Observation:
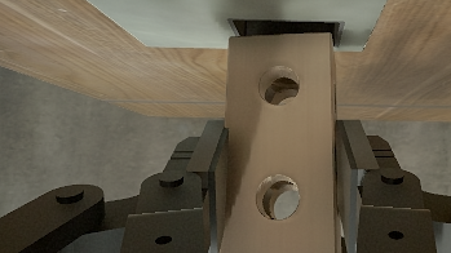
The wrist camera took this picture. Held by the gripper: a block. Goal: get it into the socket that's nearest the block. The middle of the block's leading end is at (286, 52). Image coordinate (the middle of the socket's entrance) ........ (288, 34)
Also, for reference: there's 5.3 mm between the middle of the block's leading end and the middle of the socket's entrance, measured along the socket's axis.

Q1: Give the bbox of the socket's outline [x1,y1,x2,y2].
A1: [231, 19, 340, 46]

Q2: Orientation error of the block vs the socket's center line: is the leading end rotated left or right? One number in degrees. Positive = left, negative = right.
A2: 1

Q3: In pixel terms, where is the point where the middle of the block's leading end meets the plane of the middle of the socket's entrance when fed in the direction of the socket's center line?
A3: (286, 36)

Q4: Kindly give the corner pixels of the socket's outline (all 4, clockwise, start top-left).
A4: (231, 19), (340, 22), (334, 46), (244, 44)

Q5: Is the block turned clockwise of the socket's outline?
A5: No.

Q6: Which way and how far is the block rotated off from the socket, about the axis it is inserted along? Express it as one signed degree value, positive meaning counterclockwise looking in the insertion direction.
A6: +6°

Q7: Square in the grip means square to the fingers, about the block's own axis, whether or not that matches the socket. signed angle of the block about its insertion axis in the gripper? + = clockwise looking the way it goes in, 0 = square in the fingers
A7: -8°

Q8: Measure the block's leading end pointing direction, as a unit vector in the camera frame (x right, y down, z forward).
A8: [-0.02, -0.94, 0.35]

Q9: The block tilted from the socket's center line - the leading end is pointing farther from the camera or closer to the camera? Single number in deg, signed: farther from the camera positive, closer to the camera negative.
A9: 10

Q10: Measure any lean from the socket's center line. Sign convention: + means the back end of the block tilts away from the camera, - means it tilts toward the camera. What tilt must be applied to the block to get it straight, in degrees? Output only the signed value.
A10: +10

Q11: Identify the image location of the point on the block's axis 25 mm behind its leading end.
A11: (285, 131)

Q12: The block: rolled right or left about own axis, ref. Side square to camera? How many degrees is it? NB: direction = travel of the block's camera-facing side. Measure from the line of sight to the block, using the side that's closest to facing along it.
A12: 8° left

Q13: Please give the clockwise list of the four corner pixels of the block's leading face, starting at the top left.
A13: (227, 35), (331, 31), (336, 67), (248, 70)
